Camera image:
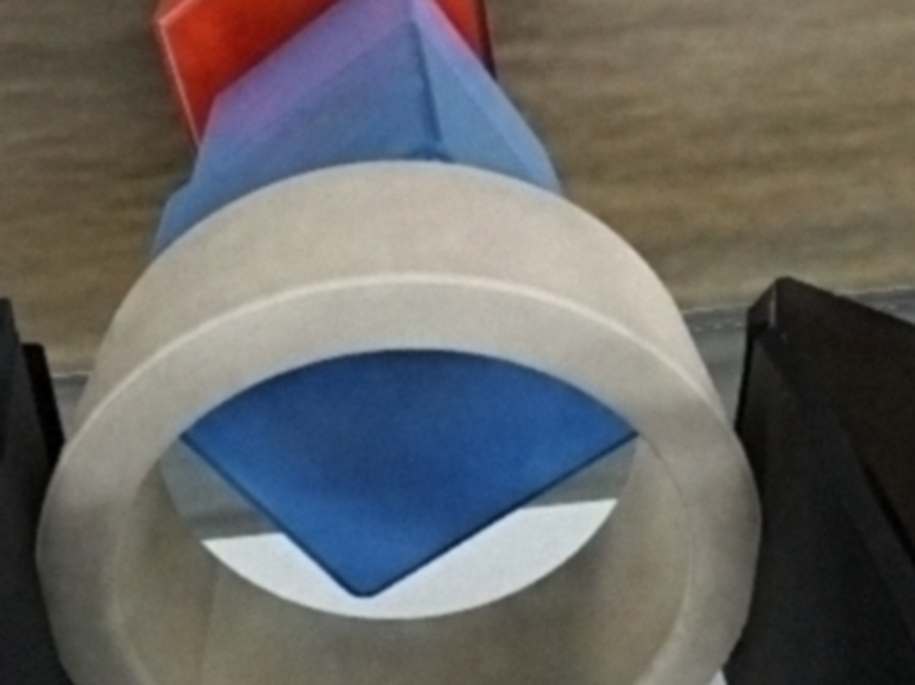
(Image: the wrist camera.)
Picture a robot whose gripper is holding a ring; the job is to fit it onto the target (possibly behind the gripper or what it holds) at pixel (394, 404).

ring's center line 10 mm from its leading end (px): x=405, y=535
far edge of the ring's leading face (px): x=417, y=654
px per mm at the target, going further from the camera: 11.2
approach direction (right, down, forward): [-0.10, -0.50, 0.86]
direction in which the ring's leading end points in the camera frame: [-0.08, -0.50, 0.86]
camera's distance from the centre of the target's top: 8.6 cm
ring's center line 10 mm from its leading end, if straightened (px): x=408, y=535
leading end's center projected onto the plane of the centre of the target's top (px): x=396, y=378
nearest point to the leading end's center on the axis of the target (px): x=398, y=464
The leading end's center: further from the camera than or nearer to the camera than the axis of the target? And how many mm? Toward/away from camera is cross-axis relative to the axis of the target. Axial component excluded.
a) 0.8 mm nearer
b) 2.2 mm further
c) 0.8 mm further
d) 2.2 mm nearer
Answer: d
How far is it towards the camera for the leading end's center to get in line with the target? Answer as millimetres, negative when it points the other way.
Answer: -2.2
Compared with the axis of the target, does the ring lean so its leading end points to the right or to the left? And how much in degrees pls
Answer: right, 1°
